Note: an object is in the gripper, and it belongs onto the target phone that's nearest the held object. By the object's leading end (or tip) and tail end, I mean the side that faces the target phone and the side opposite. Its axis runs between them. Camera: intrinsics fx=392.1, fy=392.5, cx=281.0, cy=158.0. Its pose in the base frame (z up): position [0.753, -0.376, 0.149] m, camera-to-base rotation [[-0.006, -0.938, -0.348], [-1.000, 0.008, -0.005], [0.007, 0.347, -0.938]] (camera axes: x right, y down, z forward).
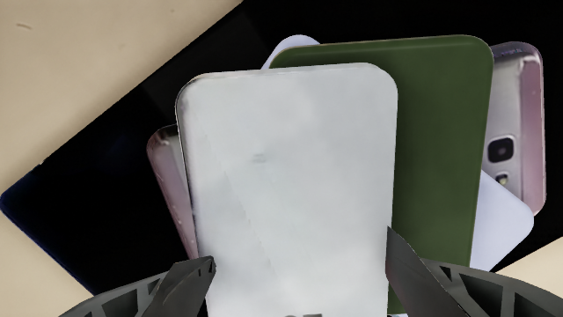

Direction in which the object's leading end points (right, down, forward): [-0.02, -0.37, 0.93]
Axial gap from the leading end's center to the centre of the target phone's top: 3.0 mm
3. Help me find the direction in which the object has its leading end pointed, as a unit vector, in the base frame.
[0.02, 0.01, -1.00]
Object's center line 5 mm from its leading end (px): (294, 251)
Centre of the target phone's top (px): (378, 199)
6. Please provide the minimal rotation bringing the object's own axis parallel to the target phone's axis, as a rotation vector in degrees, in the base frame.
[-1, 1, 0]
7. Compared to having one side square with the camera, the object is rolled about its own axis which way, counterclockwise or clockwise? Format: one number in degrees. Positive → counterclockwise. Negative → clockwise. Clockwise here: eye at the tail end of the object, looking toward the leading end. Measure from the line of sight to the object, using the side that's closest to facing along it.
-1.4
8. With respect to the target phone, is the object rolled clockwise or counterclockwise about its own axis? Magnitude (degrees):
Clockwise, 0.4°
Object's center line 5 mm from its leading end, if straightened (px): (294, 251)
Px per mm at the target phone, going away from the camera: 2.8
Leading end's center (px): (293, 242)
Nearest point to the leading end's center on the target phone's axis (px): (381, 203)
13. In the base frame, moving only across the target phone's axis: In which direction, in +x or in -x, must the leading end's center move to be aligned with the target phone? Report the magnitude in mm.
+x, 13.7 mm
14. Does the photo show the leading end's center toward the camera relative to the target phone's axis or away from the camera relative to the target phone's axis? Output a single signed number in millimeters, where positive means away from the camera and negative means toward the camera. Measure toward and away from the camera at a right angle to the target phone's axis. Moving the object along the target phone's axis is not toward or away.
5.6
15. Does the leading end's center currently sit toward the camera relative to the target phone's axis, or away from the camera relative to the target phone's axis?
Away
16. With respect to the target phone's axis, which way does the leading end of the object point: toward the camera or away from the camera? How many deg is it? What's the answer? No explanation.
Toward, 1.3°
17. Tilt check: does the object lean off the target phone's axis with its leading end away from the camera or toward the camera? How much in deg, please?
Toward, 1.3°
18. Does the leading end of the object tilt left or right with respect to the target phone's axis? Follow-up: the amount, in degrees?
Left, 0.3°
